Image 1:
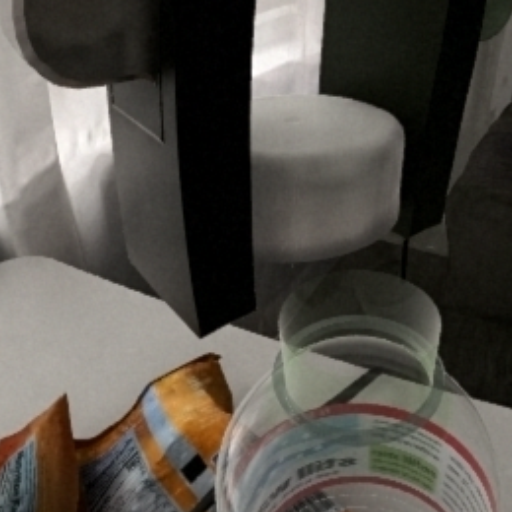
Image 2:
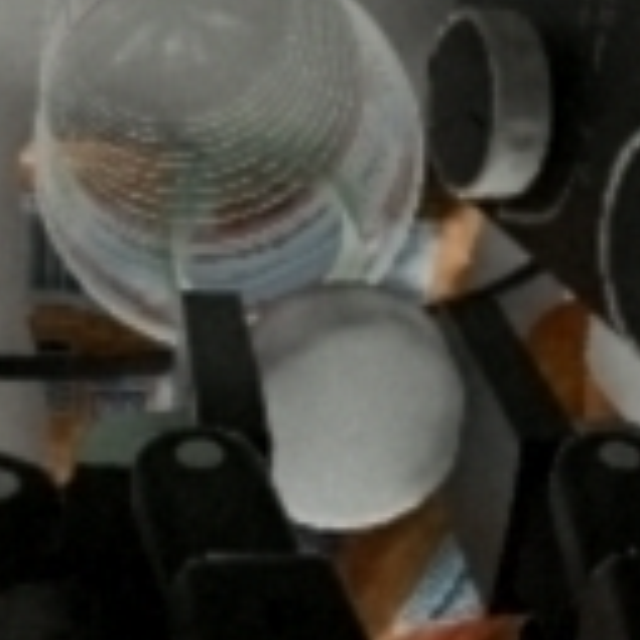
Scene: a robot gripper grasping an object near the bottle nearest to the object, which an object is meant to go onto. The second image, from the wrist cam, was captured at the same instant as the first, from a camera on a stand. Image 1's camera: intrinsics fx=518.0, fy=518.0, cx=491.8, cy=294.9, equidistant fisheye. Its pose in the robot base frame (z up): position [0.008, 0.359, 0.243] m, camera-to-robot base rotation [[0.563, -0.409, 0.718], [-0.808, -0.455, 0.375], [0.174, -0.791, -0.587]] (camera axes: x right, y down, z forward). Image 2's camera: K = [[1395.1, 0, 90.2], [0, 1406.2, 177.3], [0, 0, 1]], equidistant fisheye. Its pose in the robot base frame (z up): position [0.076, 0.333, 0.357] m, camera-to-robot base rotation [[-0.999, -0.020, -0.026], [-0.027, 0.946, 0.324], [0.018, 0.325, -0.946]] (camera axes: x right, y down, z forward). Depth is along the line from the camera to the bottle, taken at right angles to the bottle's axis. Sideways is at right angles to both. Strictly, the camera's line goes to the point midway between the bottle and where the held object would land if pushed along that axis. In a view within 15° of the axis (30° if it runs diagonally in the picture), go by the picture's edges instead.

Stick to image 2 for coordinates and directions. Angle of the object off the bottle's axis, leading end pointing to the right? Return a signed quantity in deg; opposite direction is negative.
1
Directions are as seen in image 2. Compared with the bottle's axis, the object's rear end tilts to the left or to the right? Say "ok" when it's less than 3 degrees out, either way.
ok
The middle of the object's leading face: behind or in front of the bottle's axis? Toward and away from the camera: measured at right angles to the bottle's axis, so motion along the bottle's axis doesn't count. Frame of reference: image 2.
behind
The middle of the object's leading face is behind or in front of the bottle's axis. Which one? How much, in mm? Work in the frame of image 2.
behind, 8.6 mm
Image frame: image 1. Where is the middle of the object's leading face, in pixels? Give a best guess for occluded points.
(293, 204)
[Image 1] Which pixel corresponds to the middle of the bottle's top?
(358, 369)
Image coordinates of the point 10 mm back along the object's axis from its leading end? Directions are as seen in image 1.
(293, 129)
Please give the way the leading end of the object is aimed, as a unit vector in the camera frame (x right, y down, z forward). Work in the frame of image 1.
[-0.17, 0.80, 0.57]
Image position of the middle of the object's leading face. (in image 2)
(338, 385)
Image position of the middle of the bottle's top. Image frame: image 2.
(261, 242)
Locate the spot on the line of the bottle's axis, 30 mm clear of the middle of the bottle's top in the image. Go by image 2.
(295, 338)
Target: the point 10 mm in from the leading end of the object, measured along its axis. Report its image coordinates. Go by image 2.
(352, 428)
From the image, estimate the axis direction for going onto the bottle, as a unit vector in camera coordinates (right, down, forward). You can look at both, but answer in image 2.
[-0.02, -0.32, 0.95]
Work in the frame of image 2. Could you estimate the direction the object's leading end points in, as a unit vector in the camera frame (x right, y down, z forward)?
[0.00, -0.34, 0.94]
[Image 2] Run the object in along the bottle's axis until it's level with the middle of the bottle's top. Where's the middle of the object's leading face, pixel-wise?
(300, 289)
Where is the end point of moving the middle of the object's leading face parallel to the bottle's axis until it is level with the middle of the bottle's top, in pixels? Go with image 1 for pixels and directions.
(303, 365)
